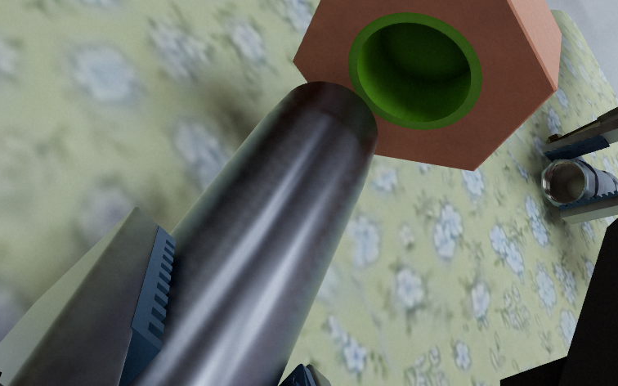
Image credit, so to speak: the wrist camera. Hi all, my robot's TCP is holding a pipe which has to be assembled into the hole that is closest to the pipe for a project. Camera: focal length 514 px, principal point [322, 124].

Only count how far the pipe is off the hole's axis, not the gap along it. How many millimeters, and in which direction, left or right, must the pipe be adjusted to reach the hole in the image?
14.7 mm, right
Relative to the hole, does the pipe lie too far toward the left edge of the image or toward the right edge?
It lies too far toward the left edge.
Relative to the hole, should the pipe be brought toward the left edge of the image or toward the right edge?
It should be brought toward the right edge.
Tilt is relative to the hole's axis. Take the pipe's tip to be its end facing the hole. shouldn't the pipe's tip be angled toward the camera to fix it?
yes
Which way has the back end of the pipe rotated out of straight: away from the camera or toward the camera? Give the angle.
Toward the camera, 5°
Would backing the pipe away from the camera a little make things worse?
Yes
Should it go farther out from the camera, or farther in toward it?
Farther in toward the camera, 9.3 mm.
